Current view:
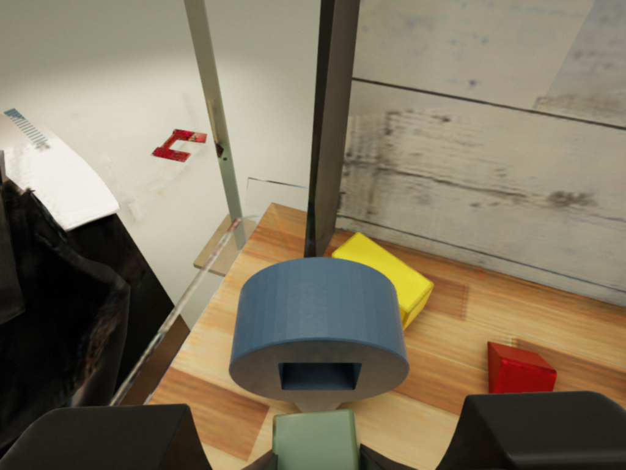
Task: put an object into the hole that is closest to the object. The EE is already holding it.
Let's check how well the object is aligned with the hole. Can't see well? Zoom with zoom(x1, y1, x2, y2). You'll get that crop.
zoom(200, 300, 370, 470)
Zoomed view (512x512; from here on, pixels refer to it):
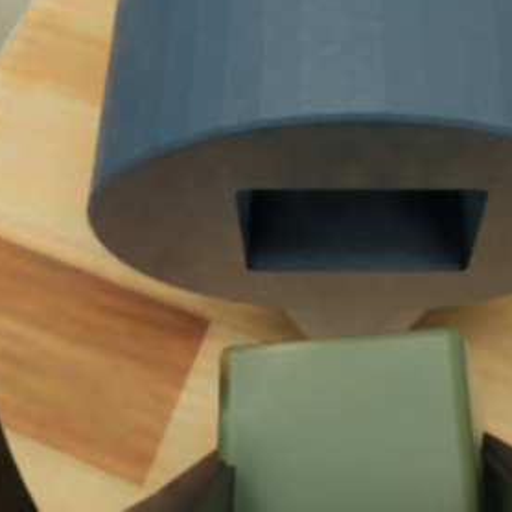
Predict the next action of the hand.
Twist the object 11 deg clockwise, as seen from its tail end. Shift the object 1.8 mm away from the camera. Then guide it straight in.
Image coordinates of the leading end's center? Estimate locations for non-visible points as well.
(358, 361)
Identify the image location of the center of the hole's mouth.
(359, 233)
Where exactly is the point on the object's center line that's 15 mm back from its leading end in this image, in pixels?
(363, 495)
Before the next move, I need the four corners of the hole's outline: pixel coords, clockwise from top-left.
(232, 189), (489, 189), (467, 271), (247, 271)
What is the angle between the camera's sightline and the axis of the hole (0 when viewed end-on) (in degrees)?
71 deg
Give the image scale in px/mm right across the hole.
7.1
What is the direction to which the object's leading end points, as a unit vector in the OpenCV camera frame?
[-0.04, -0.78, 0.62]
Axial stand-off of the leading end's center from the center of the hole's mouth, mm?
17.0 mm
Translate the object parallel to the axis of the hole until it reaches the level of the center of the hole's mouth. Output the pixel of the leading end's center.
(356, 229)
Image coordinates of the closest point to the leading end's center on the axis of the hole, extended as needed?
(360, 364)
